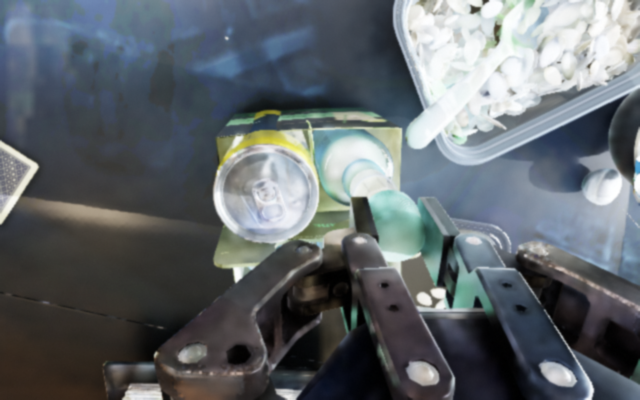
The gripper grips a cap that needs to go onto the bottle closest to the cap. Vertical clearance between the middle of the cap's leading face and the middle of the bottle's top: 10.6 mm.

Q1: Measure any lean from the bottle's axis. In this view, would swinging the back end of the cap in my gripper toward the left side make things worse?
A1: Yes
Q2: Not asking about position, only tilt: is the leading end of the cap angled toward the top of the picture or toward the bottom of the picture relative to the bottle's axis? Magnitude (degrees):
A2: Up, 5.1°
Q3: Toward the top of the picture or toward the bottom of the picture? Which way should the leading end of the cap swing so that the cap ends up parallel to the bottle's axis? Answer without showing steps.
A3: Down
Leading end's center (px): (388, 214)
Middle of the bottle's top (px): (382, 207)
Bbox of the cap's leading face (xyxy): [361, 189, 415, 238]
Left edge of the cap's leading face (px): (361, 214)
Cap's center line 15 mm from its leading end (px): (394, 230)
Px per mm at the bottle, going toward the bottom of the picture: 1.9
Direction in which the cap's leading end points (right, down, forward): [0.00, -0.42, 0.91]
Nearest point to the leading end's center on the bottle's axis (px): (388, 215)
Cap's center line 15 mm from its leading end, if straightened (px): (397, 227)
